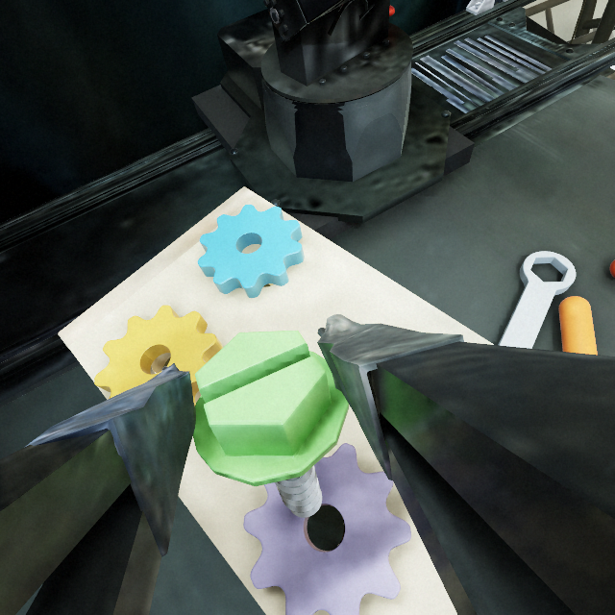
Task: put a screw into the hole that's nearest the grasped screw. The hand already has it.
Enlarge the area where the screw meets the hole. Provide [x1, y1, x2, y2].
[200, 400, 410, 610]
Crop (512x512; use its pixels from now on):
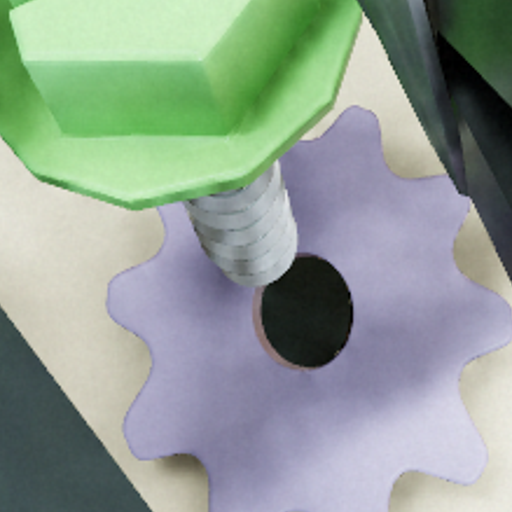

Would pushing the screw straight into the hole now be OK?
Not yet. Tilt the screw's back end 19° toward the bottom of the picture, pivoting on its leading end. Shift the screw 4.4 mm to the right and 7.4 mm toward the bottom of the picture. Then guide it straight in.

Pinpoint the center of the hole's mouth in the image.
(302, 310)

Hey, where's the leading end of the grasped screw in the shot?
(255, 240)

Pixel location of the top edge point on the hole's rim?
(301, 252)

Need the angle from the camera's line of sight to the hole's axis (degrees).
6°

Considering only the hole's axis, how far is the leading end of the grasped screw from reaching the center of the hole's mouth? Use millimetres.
Can't tell exactly when looking along the axis: about 8 to 23 mm. A side view would settle it.

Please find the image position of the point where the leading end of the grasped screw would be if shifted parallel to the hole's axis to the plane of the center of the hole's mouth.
(268, 247)
